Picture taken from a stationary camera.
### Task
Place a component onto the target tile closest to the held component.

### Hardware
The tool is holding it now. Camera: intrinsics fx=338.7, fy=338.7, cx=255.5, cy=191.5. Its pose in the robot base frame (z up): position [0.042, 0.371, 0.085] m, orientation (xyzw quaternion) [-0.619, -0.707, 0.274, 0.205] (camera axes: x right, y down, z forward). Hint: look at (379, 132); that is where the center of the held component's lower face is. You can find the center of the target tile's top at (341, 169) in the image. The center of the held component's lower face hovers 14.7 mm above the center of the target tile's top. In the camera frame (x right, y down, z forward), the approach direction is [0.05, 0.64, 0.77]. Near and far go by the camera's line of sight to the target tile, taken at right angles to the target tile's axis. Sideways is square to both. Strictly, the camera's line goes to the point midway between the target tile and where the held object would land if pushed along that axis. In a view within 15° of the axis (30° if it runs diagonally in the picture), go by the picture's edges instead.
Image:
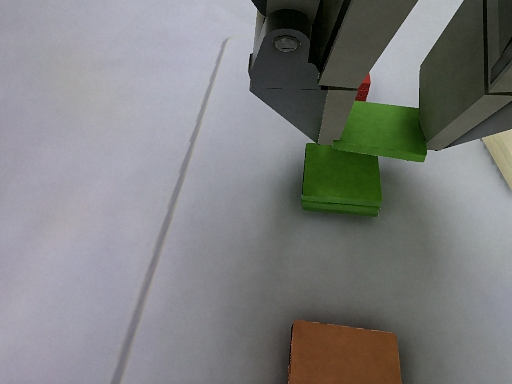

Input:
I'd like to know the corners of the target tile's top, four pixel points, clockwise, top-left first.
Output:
(305, 141), (377, 146), (383, 202), (301, 195)
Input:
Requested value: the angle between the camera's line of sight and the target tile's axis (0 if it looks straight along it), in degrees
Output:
45°
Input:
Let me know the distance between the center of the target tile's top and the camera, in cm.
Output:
12.1 cm
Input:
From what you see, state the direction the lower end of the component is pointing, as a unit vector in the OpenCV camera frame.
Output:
[0.04, 0.72, 0.69]
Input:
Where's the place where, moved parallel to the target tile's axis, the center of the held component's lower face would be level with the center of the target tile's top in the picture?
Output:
(369, 164)
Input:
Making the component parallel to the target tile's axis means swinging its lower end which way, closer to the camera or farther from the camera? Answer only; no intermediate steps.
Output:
Farther
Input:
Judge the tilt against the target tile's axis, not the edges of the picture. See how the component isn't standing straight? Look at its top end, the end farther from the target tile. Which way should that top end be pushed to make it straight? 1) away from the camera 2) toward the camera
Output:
2
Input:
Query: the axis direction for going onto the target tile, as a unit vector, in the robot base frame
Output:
[0.00, 0.00, -1.00]
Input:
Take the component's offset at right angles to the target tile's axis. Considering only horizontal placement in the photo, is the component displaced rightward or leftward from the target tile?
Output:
It's displaced rightward.
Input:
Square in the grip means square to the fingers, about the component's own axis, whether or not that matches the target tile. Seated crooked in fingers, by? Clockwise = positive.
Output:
+10°
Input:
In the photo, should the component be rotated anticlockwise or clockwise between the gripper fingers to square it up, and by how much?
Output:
It should be rotated 10° anticlockwise between the fingers.
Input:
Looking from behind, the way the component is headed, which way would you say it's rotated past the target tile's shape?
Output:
Clockwise.
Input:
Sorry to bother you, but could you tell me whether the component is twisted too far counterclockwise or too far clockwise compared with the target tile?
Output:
Clockwise
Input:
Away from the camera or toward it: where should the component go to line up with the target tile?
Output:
Toward it
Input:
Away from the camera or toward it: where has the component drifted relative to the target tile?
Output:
Away from it
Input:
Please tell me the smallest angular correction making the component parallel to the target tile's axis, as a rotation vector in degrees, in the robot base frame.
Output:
[-1, 6, 0]
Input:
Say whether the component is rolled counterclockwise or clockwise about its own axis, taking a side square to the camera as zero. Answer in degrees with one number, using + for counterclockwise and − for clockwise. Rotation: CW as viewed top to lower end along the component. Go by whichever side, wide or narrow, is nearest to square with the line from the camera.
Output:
4
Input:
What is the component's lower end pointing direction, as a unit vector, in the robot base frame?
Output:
[0.11, 0.01, -0.99]
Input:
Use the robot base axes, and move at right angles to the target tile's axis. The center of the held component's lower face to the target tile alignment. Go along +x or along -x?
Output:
+x
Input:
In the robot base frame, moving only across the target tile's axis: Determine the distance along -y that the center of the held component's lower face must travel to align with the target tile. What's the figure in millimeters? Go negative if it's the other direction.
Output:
9.7
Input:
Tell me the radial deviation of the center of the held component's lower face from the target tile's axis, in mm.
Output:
10.2 mm
